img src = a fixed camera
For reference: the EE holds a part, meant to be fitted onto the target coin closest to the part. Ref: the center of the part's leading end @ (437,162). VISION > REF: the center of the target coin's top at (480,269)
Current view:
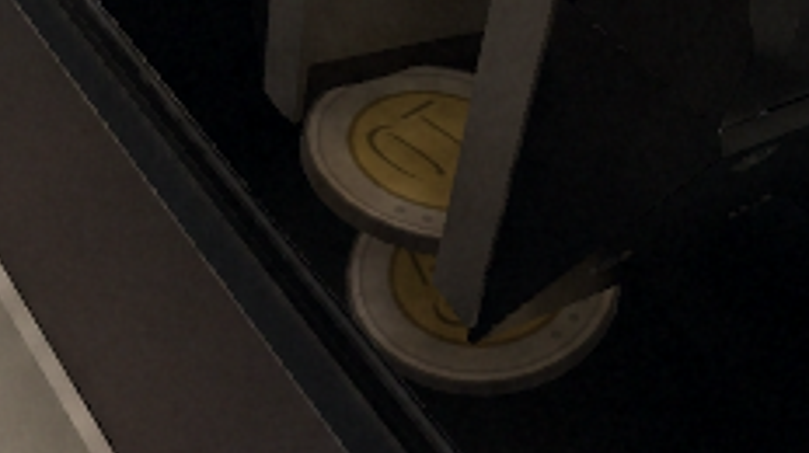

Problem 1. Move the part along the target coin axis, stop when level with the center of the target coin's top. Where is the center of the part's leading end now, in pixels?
(442,222)

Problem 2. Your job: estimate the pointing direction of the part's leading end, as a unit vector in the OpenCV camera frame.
[-0.08, 0.71, 0.70]

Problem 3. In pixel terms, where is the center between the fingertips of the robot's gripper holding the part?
(475,153)

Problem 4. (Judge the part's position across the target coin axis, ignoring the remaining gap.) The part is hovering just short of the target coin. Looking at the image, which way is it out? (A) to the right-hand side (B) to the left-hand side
B

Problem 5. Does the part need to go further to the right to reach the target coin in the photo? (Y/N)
Y

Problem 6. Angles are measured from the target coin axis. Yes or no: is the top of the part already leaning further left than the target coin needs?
no

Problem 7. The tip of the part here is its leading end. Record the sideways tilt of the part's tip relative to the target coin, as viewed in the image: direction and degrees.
Left, 15°

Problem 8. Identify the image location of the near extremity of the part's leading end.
(450,258)

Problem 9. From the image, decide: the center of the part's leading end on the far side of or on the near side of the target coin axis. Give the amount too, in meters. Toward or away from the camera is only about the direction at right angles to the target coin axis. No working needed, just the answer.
Far side, 0.0062 m

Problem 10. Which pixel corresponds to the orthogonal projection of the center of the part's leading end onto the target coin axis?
(476,210)

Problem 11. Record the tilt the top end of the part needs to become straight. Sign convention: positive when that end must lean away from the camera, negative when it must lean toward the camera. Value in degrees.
-10°

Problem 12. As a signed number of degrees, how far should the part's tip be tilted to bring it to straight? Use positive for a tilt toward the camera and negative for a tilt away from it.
-10°

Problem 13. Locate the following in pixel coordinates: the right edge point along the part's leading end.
(574,178)

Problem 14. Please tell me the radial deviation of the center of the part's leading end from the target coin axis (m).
0.0071 m
